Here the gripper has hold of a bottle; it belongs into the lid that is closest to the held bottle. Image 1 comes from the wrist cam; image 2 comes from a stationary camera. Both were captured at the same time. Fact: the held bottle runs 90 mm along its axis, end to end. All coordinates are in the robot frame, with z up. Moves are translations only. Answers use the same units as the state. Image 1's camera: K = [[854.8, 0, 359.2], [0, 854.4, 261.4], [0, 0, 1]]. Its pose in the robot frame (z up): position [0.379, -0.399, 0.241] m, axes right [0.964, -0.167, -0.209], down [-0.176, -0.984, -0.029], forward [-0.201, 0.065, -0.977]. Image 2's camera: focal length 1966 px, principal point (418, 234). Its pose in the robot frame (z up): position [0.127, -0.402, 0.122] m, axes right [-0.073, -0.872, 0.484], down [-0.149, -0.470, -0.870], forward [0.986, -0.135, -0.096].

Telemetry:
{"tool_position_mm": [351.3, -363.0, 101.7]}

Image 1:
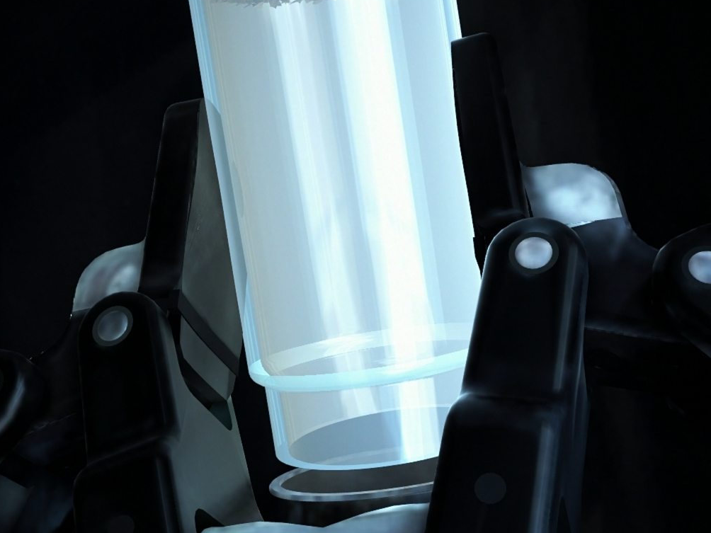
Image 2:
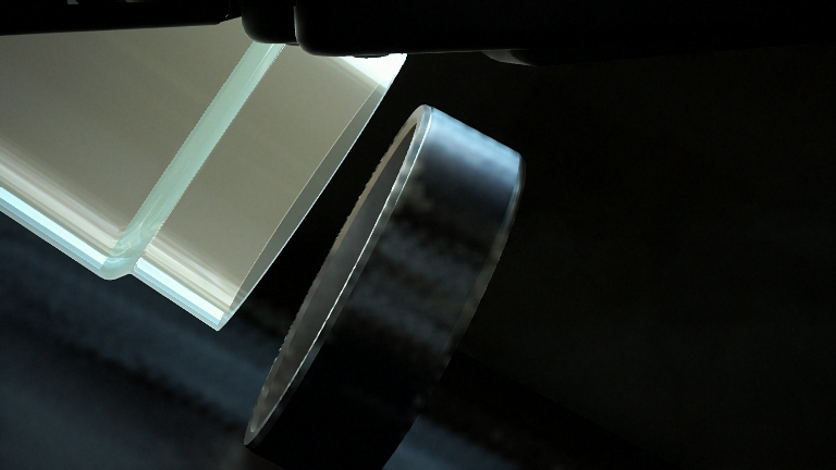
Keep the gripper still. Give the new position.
[351.3, -363.0, 101.7]
